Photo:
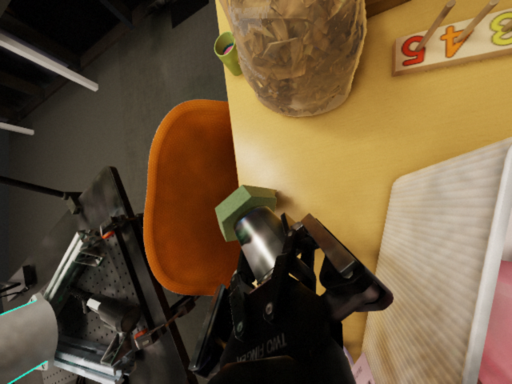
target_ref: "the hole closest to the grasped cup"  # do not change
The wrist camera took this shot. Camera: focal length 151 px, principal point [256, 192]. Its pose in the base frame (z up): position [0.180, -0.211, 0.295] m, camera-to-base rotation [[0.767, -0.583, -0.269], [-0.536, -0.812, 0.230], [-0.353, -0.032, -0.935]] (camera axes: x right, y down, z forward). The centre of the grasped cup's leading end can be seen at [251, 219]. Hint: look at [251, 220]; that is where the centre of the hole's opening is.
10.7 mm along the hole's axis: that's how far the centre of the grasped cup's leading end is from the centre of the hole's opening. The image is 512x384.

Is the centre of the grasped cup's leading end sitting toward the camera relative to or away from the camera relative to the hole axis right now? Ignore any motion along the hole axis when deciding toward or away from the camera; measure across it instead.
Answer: toward
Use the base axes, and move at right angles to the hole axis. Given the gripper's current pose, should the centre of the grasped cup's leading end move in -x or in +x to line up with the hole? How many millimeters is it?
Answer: -x, 6.7 mm
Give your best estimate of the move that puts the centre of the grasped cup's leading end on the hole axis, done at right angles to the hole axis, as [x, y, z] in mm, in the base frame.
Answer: [-6.7, -8.2, -15.4]
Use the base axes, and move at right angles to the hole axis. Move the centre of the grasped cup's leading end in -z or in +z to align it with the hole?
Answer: -z
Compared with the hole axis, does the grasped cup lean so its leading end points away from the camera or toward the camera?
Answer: toward
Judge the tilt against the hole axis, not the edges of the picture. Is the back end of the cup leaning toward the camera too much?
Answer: No
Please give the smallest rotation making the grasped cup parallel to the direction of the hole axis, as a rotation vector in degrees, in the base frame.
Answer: [-10, -1, 3]
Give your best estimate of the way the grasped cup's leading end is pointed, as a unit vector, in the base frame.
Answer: [-0.16, 0.96, -0.23]
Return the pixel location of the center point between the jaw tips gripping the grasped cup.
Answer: [267, 233]
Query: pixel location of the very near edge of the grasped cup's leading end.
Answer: [247, 212]
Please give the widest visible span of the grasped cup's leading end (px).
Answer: 42 px
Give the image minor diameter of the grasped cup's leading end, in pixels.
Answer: 15 px
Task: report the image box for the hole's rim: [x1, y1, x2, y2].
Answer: [233, 205, 268, 234]
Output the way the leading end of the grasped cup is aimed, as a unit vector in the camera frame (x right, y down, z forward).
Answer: [-0.55, -0.68, 0.48]
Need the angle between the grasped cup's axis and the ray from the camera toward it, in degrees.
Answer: 69°
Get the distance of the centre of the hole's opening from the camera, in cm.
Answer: 21.8 cm
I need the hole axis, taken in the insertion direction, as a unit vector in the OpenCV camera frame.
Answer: [-0.50, -0.60, 0.63]
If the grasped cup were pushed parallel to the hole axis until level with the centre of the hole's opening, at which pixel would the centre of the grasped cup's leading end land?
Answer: [247, 214]
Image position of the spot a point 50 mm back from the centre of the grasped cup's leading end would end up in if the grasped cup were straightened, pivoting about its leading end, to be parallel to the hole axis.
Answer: [274, 253]
